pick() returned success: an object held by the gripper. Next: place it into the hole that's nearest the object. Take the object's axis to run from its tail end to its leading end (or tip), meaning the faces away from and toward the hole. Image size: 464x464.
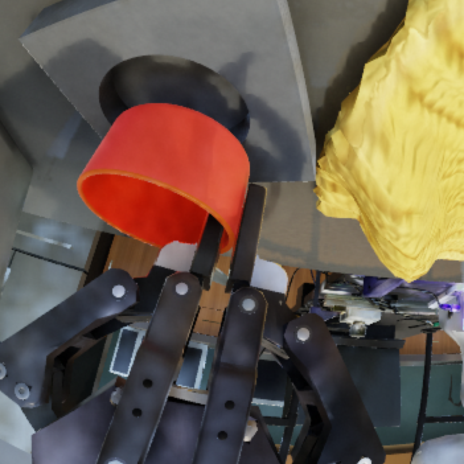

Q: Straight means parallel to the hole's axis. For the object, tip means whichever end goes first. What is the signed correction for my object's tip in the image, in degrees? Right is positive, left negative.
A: -6°
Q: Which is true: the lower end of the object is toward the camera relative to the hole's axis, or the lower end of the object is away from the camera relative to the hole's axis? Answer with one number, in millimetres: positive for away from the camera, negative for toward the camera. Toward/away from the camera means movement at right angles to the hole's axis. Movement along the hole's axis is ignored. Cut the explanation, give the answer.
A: +8.3
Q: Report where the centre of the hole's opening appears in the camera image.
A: [171, 115]
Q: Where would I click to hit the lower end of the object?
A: [180, 151]
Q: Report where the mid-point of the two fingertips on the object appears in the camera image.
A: [239, 194]
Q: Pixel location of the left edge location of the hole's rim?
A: [97, 94]
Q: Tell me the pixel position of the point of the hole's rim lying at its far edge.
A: [160, 155]
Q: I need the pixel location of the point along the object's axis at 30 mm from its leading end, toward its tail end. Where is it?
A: [154, 214]
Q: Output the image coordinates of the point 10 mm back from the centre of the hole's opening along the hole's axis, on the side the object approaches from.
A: [165, 134]
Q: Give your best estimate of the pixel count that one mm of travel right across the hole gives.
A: 2.4
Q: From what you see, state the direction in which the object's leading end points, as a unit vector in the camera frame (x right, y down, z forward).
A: [0.31, -0.79, 0.52]
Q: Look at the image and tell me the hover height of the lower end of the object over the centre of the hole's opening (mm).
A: 10.0 mm
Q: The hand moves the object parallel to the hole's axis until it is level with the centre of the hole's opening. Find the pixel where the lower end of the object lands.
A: [186, 132]
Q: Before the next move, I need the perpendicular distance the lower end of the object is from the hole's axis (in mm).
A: 11.5 mm
